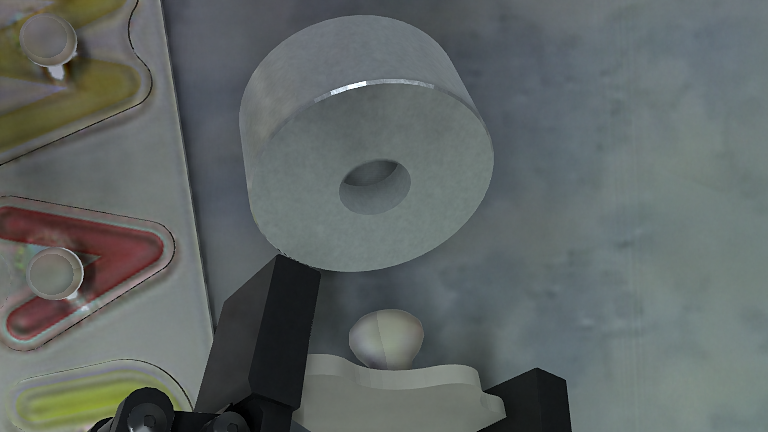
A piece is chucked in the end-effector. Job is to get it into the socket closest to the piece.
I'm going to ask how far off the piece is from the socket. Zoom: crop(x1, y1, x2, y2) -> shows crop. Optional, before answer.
crop(170, 72, 530, 432)
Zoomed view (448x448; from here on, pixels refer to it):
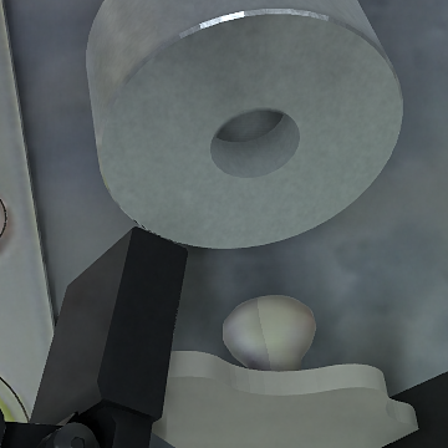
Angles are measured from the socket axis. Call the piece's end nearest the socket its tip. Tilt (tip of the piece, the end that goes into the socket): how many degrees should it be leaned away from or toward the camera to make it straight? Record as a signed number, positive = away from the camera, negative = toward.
11°
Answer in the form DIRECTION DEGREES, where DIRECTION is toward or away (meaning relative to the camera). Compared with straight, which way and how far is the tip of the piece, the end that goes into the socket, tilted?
toward 11
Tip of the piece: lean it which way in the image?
Left
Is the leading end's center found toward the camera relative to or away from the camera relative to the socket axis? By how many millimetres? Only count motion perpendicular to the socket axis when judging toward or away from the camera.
toward, 2.8 mm
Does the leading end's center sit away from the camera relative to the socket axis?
no
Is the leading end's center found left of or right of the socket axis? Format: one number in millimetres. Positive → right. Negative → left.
-5.4
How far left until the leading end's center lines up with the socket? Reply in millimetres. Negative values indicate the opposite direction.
-5.4
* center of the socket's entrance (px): (255, 144)
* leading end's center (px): (265, 305)
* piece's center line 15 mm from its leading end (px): (281, 412)
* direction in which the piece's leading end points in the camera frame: [-0.13, -0.82, 0.55]
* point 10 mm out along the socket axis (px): (268, 185)
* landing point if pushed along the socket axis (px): (219, 141)
